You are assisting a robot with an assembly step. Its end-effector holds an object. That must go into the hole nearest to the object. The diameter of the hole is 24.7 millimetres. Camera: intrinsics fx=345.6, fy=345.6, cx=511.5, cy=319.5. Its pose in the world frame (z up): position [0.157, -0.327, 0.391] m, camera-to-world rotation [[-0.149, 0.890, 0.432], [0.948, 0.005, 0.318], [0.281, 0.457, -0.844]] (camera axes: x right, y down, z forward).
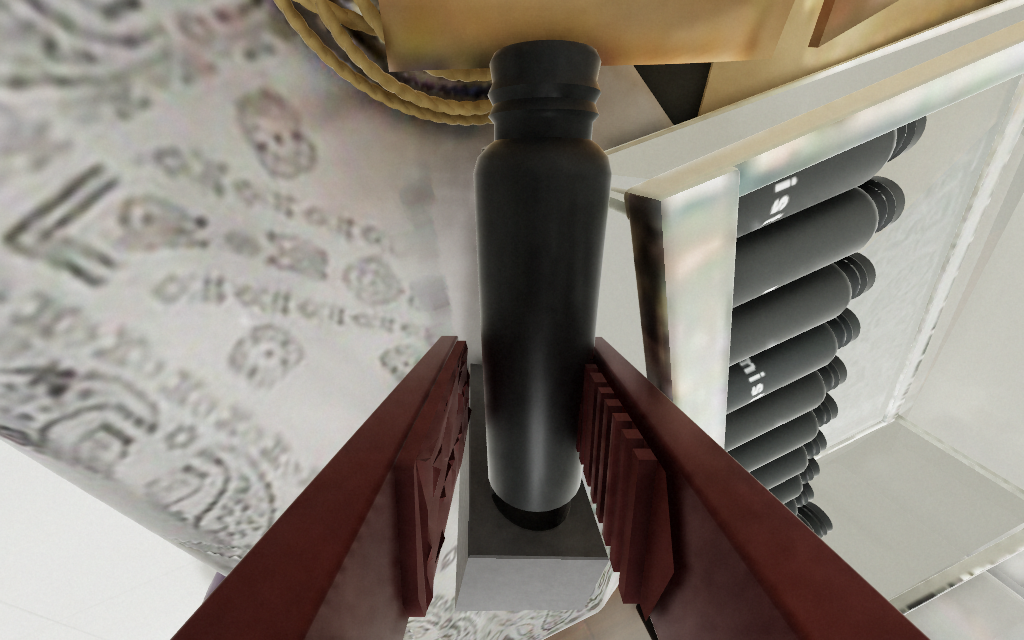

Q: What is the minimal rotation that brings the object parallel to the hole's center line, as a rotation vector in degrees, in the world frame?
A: [0, 4, -11]

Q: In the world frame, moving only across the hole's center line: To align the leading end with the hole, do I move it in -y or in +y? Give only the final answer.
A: +y

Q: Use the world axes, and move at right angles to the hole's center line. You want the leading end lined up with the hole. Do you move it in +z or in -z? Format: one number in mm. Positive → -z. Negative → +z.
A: 8.7

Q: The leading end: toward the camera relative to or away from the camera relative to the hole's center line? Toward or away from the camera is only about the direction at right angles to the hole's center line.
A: Toward

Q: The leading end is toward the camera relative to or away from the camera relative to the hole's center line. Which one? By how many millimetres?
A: Toward, 10.8 mm

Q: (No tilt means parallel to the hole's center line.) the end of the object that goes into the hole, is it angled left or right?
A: right

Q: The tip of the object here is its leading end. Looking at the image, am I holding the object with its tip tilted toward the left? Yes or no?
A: No

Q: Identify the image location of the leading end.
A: (534, 474)

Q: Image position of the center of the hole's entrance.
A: (530, 490)

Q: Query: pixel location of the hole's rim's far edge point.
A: (540, 461)

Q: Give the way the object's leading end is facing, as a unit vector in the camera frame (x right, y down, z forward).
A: [0.01, 0.91, 0.41]

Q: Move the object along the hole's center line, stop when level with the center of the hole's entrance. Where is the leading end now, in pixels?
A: (519, 520)
